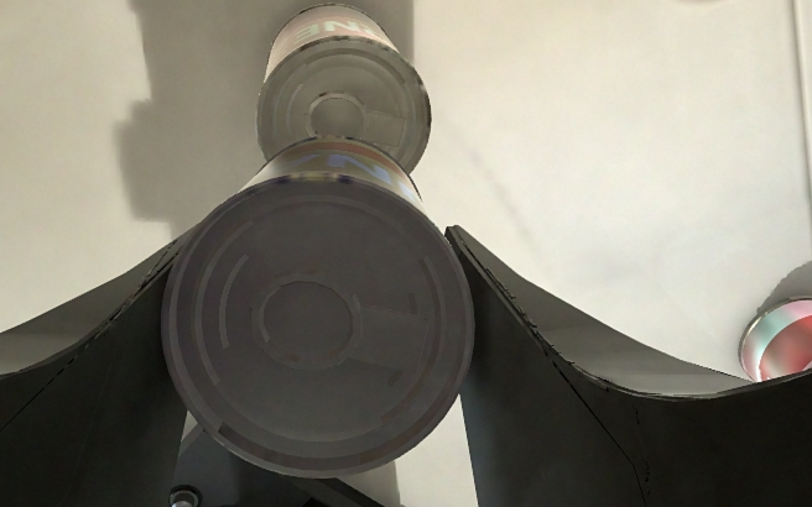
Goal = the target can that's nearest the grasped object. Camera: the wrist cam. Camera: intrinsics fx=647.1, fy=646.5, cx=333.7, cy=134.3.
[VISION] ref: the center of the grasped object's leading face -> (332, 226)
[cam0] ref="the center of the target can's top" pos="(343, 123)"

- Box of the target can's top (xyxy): [254, 35, 431, 205]
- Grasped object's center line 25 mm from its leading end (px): (329, 247)
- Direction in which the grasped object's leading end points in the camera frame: [0.03, -0.08, 1.00]
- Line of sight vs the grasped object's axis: 13 deg
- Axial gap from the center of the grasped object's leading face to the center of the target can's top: 16 mm
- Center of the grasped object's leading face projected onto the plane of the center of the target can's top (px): (330, 203)
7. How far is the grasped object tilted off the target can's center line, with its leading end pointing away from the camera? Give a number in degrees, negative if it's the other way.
14
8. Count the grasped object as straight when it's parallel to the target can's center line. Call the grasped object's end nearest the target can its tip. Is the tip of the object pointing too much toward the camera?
No
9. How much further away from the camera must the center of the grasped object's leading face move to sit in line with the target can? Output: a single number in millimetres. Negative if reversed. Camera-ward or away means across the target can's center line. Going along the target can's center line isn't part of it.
-25
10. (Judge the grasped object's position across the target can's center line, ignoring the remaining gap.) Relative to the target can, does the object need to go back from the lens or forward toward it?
Forward toward the lens, 25 mm.
